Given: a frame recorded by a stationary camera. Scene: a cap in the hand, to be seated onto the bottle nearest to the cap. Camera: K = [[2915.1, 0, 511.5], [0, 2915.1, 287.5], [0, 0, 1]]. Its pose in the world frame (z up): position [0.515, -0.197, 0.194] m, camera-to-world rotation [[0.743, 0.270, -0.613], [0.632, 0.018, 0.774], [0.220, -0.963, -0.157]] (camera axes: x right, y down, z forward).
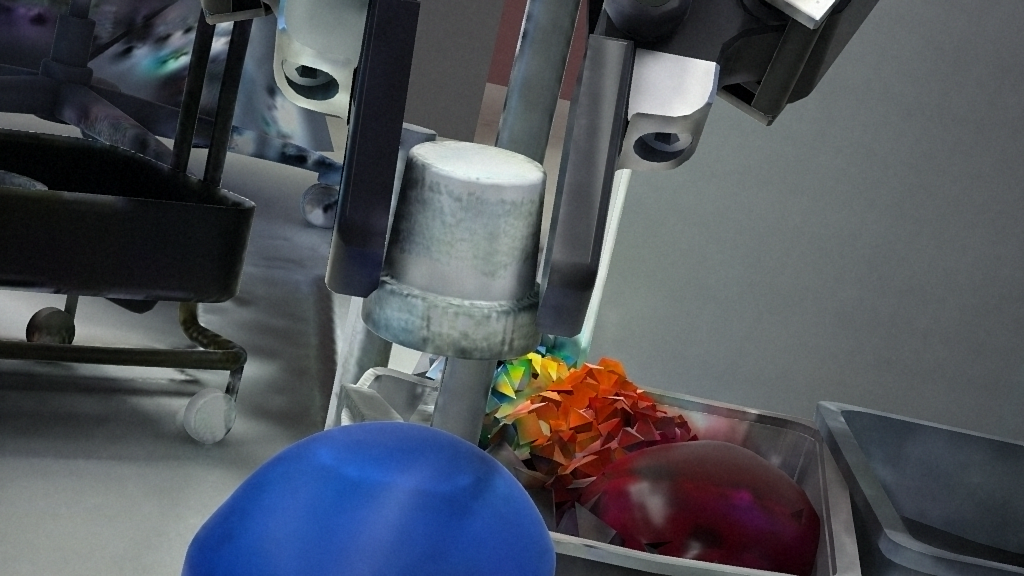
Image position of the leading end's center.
(450, 329)
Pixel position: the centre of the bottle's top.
(420, 429)
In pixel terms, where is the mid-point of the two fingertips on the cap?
(459, 287)
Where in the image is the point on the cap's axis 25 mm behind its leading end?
(478, 158)
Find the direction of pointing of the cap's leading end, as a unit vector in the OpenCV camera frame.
[-0.16, 0.94, 0.29]
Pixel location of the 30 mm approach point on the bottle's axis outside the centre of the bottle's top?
(466, 226)
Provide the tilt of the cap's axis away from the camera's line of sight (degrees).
72°
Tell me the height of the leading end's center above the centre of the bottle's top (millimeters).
16 mm
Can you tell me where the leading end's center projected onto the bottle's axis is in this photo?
(444, 322)
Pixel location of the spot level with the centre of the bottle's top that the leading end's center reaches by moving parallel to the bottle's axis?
(425, 438)
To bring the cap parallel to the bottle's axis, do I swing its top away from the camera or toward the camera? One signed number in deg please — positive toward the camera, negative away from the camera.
-8
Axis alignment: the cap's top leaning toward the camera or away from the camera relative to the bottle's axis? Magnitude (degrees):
toward, 8°
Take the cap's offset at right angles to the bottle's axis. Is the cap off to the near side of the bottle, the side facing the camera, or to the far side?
near
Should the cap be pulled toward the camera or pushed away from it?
pushed
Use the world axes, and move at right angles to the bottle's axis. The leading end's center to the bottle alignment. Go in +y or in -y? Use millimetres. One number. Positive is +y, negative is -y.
+3
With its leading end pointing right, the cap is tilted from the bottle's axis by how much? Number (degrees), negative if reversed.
+3
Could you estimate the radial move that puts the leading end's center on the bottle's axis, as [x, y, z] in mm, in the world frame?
[-3.8, 3.1, 0.0]
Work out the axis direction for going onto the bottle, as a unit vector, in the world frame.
[0.00, 0.00, -1.00]
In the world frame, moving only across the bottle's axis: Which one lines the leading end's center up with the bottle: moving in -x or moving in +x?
-x
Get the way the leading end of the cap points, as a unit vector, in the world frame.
[-0.04, 0.14, -0.99]
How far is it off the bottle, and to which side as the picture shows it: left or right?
1 mm to the right
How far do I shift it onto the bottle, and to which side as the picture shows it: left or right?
1 mm to the left
